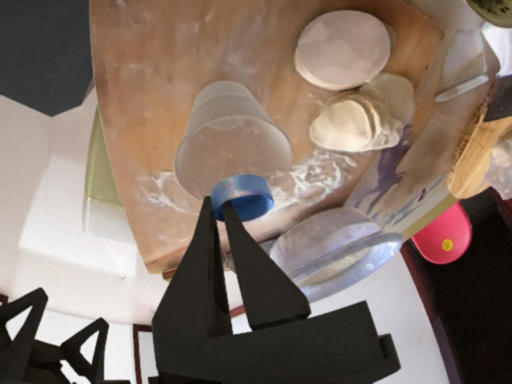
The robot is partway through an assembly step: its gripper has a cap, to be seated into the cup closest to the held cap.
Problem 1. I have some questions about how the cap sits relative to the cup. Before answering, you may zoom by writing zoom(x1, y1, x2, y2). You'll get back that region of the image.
zoom(130, 50, 350, 270)
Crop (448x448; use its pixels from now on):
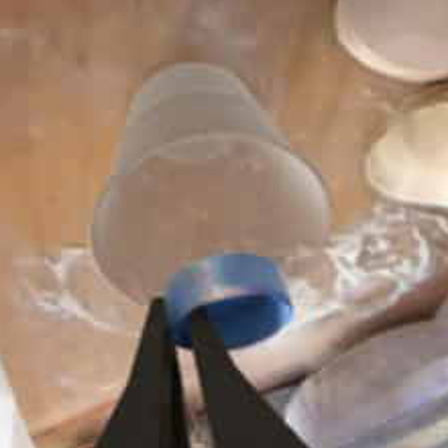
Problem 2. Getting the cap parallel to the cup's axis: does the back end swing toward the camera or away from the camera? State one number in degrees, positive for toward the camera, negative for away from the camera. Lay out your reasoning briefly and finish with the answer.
If it were straight, the cap would be seen about 50° from end-on
It's seen about 61° from end-on
Its back end leans 61 - 50 = 11° away from the camera, so its leading end points toward the camera
=> 11
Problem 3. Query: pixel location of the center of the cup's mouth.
(213, 240)
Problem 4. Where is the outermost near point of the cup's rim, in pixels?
(195, 139)
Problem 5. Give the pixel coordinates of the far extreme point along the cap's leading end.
(228, 312)
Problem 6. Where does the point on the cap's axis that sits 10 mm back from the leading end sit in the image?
(229, 318)
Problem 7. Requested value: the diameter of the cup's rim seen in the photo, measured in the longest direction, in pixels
242 px
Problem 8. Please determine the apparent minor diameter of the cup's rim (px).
175 px
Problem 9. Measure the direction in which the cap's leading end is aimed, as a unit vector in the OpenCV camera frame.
[-0.20, -0.86, 0.47]
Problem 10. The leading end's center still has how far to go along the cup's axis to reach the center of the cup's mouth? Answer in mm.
17.9 mm
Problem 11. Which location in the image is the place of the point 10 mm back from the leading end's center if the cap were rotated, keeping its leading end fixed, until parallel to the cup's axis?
(229, 314)
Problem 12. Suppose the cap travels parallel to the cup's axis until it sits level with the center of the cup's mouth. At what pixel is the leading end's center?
(214, 240)
